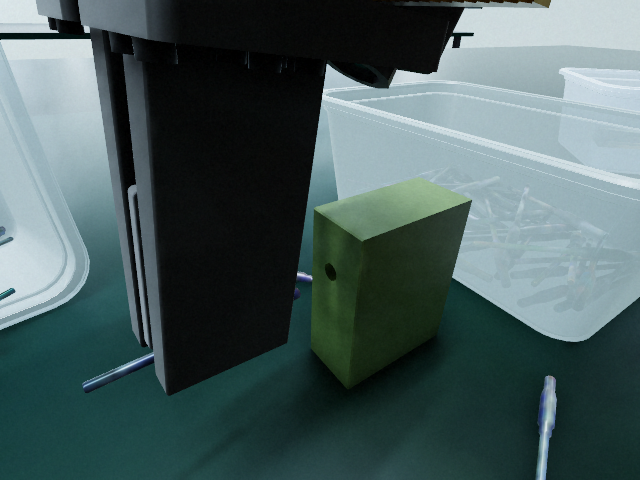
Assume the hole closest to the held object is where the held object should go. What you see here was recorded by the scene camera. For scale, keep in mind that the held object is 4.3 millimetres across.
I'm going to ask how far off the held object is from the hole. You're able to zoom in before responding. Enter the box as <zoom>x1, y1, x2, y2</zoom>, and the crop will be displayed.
<zoom>270, 230, 370, 330</zoom>
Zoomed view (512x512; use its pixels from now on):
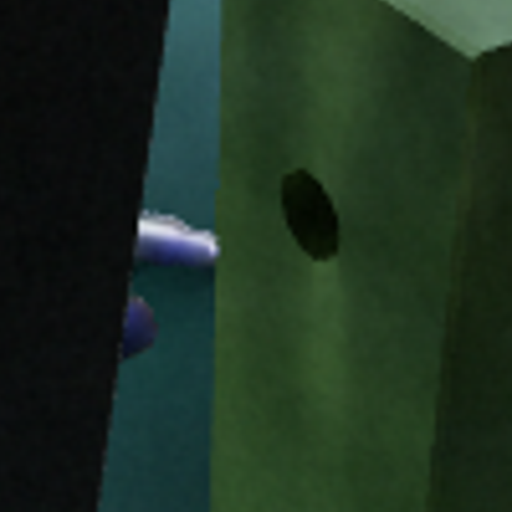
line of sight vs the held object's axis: 61 deg
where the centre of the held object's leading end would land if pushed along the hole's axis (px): (314, 248)
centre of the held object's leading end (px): (143, 319)
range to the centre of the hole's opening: 10.7 cm
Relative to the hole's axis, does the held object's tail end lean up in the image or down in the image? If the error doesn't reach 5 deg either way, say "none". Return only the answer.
none
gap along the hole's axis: 11.2 mm
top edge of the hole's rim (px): (290, 169)
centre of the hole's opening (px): (309, 215)
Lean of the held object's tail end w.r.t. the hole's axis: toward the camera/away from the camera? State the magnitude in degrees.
toward, 4 deg
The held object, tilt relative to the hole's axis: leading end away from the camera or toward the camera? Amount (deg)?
away, 4 deg
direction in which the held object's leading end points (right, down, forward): [0.77, -0.28, 0.57]
